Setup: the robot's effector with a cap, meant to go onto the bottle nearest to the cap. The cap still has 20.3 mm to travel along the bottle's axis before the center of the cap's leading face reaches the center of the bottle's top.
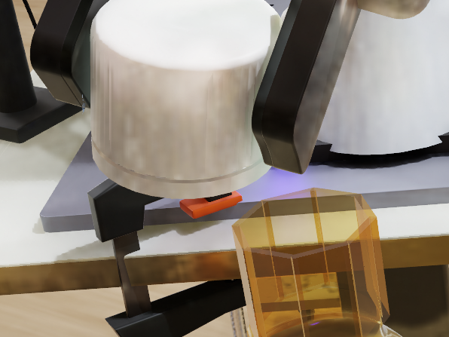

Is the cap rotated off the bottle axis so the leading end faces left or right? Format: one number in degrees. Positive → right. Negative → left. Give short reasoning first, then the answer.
Leading end at (186, 146)
20 mm back along its center line: (186, 44)
If it were straight, that would be at (164, 37)
The difference has a component of 20.8 px right
At about 6.15 px/mm, that's 20.8 / 6.15 = 3.4 mm
Its rear end leans asin(3.4 / 20) = 10° that way, so its leading end points left
=> -10

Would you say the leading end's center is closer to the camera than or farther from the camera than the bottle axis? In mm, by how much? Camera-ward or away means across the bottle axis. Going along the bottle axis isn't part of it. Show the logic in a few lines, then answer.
Leading end at (186, 146), bottle at (303, 221)
Gap along the axis ≈ 20.3 mm
Pushed straight on, it lands at (206, 248)
Its miss has a component of 9.3 px closer to the camera
Scale that way ≈ 2.61 px/mm
Offset = 9.3 / 2.61 = 3.6 mm
=> closer, 3.6 mm

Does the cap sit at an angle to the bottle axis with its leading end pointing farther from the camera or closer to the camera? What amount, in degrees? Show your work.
If it were straight, the cap would be seen about 66° from end-on
It's seen about 56° from end-on
Its rear end leans 66 - 56 = 10° closer to the camera, so its leading end points farther from the camera
=> farther, 10°

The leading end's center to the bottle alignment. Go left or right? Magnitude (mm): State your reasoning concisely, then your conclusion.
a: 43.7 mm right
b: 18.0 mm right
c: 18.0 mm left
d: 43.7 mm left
Leading end at (186, 146), bottle at (303, 221)
Gap along the axis ≈ 20.3 mm
Pushed straight on, it lands at (206, 248)
Its miss has a component of 100.5 px left
Scale that way ≈ 5.58 px/mm
Offset = 100.5 / 5.58 = 18.0 mm
=> b

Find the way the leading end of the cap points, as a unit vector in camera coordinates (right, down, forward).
[-0.09, 0.83, 0.56]

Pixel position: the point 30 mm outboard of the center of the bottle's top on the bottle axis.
(279, 69)

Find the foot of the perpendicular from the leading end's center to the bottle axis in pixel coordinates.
(287, 119)
